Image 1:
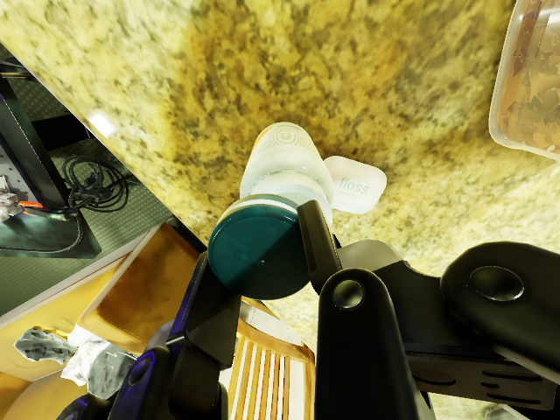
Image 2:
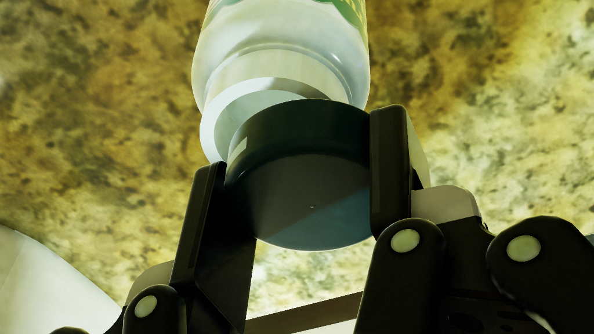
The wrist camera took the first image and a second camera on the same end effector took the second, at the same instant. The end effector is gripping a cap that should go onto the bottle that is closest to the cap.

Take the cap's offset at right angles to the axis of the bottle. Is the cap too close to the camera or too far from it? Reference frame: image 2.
Too close
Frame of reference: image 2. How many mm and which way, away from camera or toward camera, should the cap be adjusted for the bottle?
1.5 mm away from the camera.
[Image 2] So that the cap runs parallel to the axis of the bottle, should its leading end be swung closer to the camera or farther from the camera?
Farther
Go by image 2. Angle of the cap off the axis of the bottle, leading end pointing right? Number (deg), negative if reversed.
-1
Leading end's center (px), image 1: (266, 239)
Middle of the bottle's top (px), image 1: (288, 223)
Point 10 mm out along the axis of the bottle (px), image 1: (289, 238)
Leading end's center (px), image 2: (311, 158)
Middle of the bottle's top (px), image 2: (274, 140)
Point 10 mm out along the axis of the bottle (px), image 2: (272, 166)
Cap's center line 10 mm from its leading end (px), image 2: (311, 190)
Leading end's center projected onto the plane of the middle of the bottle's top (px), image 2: (312, 138)
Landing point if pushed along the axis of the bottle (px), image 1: (267, 227)
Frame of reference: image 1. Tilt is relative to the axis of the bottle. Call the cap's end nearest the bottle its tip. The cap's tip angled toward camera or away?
away
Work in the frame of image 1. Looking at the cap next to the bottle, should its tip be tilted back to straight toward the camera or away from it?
Its tip should be tilted back toward the camera.
